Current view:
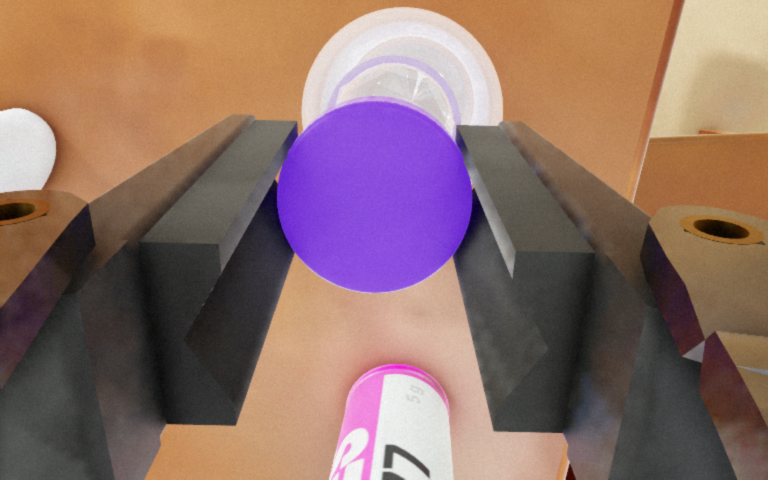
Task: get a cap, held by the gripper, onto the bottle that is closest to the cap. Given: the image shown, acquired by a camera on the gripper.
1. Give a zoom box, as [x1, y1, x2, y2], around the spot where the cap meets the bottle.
[230, 40, 540, 350]
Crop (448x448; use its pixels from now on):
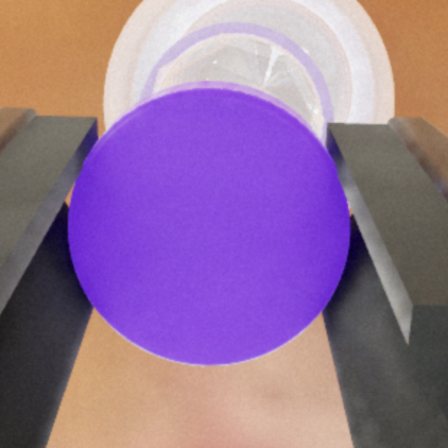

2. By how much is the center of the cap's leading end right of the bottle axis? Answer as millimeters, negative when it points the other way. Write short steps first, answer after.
Leading end at (210, 216), bottle at (231, 129)
Gap along the axis ≈ 24.2 mm
Pushed straight on, it lands at (223, 188)
Its miss has a component of 8.6 px left
Scale that way ≈ 6.67 px/mm
Offset = 8.6 / 6.67 = 1.3 mm
Answer: -1.3

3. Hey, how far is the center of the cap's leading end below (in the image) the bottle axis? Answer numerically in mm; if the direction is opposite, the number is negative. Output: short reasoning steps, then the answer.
Leading end at (210, 216), bottle at (231, 129)
Gap along the axis ≈ 24.2 mm
Pushed straight on, it lands at (223, 188)
Its miss has a component of 59.9 px down in the image
Scale that way ≈ 6.72 px/mm
Offset = 59.9 / 6.72 = 8.9 mm
Answer: 8.9

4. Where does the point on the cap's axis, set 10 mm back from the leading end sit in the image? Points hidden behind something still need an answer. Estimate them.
(209, 231)

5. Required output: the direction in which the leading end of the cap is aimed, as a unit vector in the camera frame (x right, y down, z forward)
[0.00, -0.26, 0.97]

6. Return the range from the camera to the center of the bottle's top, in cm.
13.0 cm

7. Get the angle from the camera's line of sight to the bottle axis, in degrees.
5 deg

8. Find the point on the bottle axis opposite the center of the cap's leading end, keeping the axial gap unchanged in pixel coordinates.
(220, 143)
